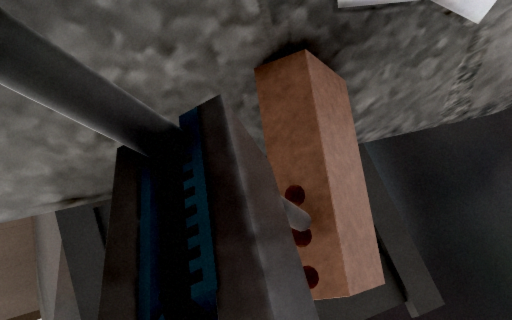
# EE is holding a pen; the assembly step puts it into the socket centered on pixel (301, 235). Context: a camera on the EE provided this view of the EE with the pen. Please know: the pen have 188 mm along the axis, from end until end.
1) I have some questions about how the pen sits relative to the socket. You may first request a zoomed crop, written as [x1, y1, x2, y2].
[270, 170, 370, 270]
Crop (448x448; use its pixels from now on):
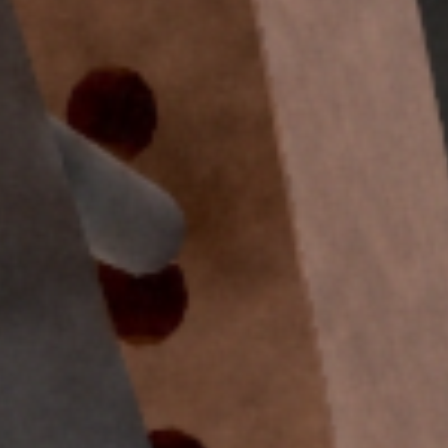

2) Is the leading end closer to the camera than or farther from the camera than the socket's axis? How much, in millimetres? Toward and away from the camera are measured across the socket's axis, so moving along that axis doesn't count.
3.1 mm closer

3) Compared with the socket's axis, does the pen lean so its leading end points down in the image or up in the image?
Down

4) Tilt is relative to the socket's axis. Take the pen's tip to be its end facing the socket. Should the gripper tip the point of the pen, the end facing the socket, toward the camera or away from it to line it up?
Toward the camera

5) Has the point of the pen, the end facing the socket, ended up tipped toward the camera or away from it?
Away from it

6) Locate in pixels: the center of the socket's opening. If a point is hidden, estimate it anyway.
[140, 294]

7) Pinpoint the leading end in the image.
[147, 233]

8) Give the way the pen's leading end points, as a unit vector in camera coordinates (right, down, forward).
[0.33, 0.26, 0.91]

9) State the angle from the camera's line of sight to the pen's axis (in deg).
16.2

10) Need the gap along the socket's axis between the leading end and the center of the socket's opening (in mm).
5.1

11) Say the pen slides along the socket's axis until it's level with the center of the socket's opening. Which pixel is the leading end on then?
[172, 234]
